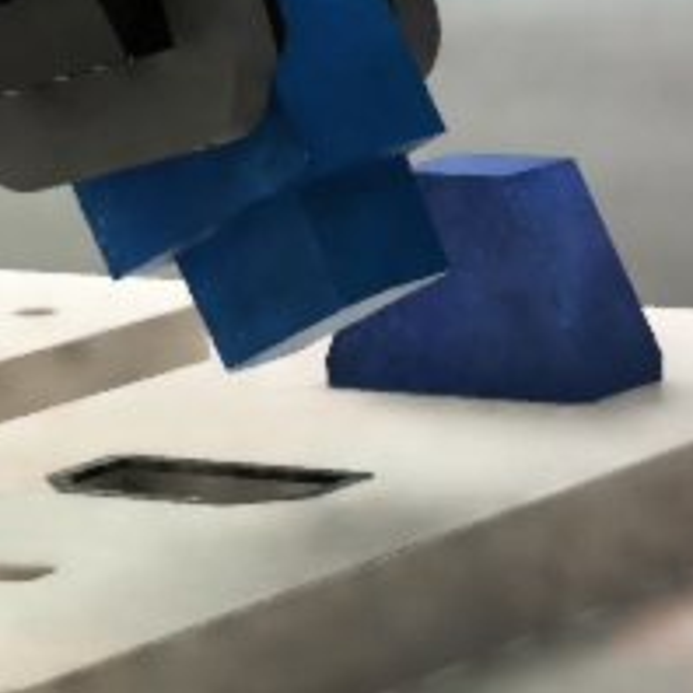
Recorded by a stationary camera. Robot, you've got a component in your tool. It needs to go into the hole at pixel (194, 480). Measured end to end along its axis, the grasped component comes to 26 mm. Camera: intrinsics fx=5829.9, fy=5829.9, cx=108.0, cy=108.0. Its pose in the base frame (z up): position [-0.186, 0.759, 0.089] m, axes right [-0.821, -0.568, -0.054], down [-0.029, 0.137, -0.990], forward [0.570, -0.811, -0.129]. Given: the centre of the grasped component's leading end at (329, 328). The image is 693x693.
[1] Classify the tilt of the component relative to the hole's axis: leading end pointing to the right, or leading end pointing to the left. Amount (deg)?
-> right, 20.4 degrees
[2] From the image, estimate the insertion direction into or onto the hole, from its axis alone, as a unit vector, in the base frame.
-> [0.00, 0.00, -1.00]
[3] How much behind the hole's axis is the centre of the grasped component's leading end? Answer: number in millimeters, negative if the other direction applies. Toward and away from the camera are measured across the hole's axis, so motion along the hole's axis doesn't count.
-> -9.4
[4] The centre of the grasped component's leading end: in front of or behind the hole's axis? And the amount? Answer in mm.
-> in front, 9.4 mm
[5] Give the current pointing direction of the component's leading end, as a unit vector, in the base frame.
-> [-0.42, 0.00, -0.91]
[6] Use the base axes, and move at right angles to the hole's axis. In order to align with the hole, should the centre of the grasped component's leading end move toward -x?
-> no
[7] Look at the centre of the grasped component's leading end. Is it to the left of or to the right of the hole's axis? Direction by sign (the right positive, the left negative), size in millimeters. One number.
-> +9.3
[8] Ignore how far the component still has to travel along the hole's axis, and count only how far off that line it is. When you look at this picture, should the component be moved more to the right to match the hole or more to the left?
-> left
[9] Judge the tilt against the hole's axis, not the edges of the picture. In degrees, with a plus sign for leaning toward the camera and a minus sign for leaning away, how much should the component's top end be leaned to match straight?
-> +14.7°
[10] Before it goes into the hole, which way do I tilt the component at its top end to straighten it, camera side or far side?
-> Camera side
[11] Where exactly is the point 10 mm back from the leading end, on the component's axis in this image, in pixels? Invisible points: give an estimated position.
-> (267, 185)
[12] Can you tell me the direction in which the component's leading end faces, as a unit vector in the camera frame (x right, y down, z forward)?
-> [0.39, 0.91, -0.13]
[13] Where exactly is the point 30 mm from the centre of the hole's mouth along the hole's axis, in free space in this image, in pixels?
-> (170, 30)
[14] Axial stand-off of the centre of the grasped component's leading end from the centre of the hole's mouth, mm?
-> 11.4 mm
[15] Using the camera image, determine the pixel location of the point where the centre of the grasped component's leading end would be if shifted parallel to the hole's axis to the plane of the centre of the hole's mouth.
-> (337, 502)
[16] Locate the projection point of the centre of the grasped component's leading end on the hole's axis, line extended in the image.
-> (185, 311)
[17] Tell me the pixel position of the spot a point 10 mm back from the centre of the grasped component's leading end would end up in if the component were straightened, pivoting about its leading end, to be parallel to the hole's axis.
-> (321, 173)
